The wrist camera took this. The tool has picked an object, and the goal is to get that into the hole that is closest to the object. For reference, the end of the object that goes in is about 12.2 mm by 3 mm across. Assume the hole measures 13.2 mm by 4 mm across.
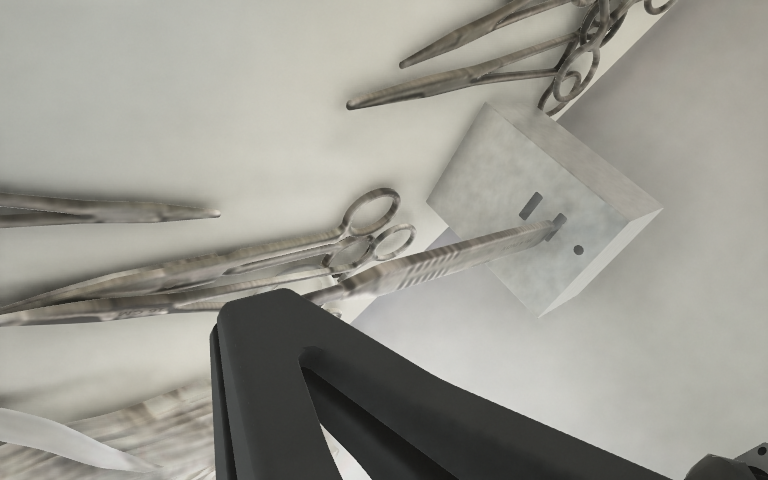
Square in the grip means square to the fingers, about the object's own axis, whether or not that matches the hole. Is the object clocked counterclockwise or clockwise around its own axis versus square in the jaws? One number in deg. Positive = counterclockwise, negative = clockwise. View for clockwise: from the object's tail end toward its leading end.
1

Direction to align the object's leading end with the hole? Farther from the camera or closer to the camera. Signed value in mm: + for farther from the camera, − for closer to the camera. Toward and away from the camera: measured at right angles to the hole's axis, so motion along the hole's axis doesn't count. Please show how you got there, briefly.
Leading end at (546, 231), hole at (553, 227)
Gap along the axis ≈ 7.5 mm
Pushed straight in, it lands at (555, 228)
Its miss has a component of 1.3 px closer to the camera
Scale that way ≈ 2.37 px/mm
Offset = 1.3 / 2.37 = 0.5 mm
So: 0.5

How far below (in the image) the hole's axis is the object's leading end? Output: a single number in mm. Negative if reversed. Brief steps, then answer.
Leading end at (546, 231), hole at (553, 227)
Gap along the axis ≈ 7.5 mm
Pushed straight in, it lands at (555, 228)
Its miss has a component of 1.6 px down in the image
Scale that way ≈ 2.53 px/mm
Offset = 1.6 / 2.53 = 0.6 mm
So: 0.6

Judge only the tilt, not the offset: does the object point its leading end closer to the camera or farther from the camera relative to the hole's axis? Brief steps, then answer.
If it were straight, the object would be seen about 28° from end-on
It's seen about 23° from end-on
Its tail end leans 28 - 23 = 5° closer to the camera, so its leading end points farther from the camera
So: farther

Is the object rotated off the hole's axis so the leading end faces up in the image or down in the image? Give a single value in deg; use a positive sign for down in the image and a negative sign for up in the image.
1

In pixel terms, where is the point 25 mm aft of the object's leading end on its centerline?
(517, 240)

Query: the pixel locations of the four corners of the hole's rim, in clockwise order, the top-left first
(560, 212), (567, 218), (547, 242), (540, 235)

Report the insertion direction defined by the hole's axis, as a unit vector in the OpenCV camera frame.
[0.71, -0.18, 0.69]

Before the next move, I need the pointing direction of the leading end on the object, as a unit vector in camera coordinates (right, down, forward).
[0.66, -0.13, 0.74]

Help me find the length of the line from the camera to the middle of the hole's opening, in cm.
20.1 cm

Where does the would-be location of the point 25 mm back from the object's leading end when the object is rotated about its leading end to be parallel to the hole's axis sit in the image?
(513, 243)
